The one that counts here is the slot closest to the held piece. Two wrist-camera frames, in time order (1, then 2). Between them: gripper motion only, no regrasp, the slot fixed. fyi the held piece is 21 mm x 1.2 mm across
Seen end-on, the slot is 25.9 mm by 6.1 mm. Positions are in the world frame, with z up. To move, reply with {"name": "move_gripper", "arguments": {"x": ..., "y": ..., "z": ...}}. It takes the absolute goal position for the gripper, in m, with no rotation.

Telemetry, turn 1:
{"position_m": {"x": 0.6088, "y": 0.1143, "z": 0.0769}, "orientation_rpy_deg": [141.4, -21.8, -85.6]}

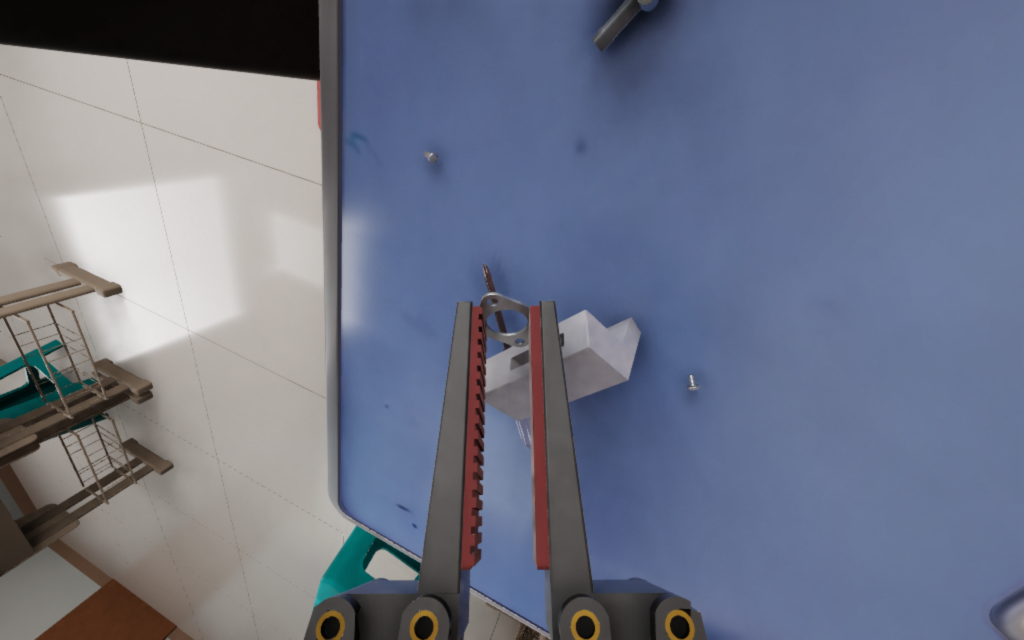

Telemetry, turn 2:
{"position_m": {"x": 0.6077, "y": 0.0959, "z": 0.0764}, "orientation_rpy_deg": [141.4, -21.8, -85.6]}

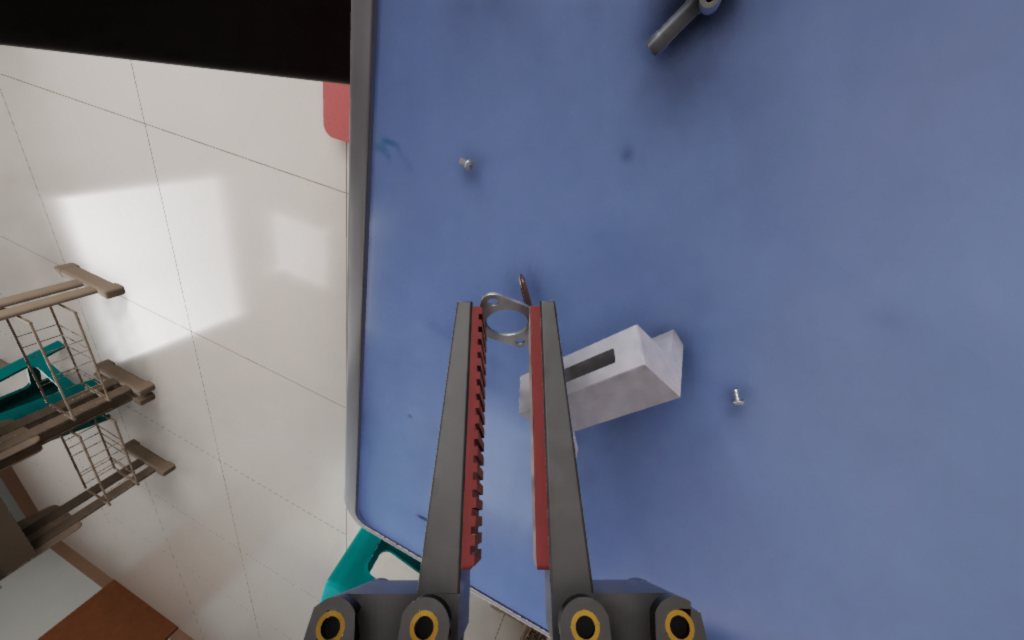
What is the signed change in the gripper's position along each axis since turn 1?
{"x": -0.0011, "y": -0.0184, "z": -0.0005}
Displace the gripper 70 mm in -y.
{"name": "move_gripper", "arguments": {"x": 0.6077, "y": 0.0259, "z": 0.0764}}
